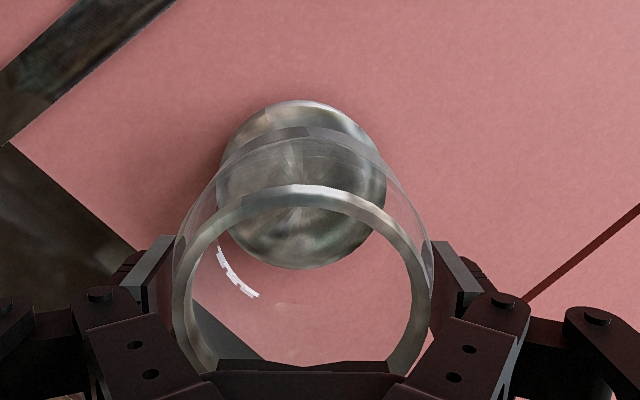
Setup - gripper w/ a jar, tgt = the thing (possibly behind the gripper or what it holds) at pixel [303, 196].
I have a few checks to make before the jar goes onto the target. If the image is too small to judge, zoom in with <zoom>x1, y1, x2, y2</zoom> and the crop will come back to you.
<zoom>180, 60, 450, 330</zoom>
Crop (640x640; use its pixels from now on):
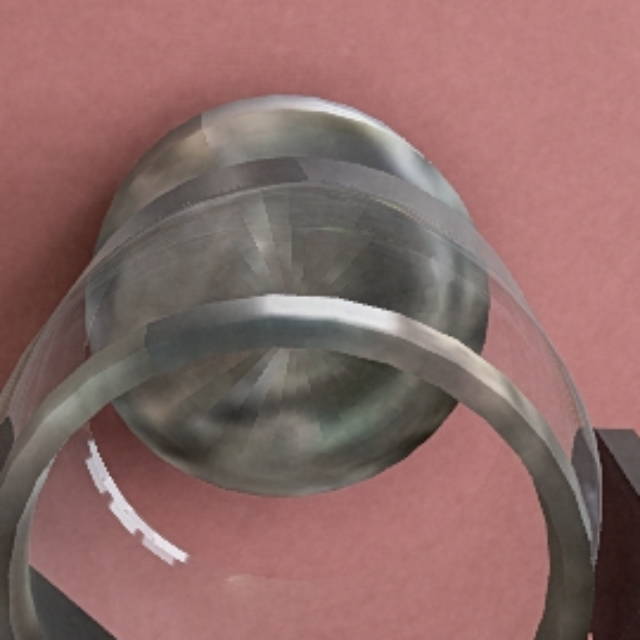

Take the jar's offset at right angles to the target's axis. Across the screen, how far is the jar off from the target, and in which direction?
1.9 mm to the left

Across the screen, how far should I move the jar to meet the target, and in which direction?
1.9 mm to the right

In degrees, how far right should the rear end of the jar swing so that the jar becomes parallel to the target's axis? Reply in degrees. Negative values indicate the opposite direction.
+6

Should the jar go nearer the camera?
Yes

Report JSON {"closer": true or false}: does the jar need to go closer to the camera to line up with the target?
{"closer": true}

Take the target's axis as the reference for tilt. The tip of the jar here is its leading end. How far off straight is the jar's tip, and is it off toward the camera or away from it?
2°, away from the camera

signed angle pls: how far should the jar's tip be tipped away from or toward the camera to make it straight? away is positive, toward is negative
-2°

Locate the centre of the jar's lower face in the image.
(298, 391)

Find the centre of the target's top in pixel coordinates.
(293, 323)

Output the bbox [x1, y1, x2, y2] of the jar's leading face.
[74, 168, 523, 588]

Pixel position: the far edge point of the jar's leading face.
(348, 584)

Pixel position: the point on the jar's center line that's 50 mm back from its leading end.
(290, 548)

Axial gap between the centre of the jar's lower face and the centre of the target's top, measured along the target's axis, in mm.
13.1 mm

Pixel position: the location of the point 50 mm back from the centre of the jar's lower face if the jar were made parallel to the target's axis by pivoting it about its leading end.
(337, 548)

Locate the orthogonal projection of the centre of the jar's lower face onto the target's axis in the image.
(300, 349)

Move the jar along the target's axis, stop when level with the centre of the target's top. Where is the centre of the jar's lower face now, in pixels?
(292, 363)
